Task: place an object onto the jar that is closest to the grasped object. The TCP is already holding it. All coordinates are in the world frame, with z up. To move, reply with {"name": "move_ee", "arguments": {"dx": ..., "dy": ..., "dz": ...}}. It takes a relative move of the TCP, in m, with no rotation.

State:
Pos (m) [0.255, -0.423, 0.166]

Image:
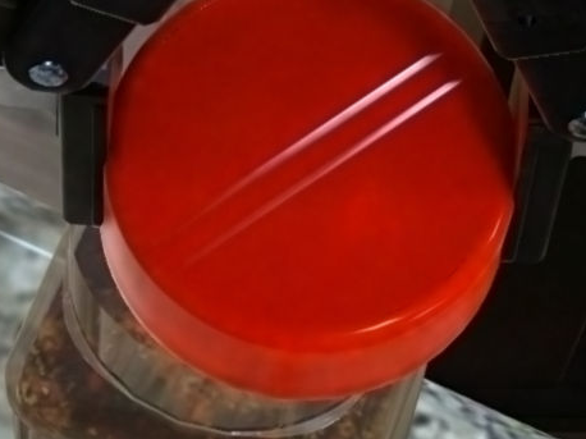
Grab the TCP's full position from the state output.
[0.255, -0.423, 0.166]
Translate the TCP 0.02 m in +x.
{"name": "move_ee", "arguments": {"dx": 0.020, "dy": 0.000, "dz": 0.000}}
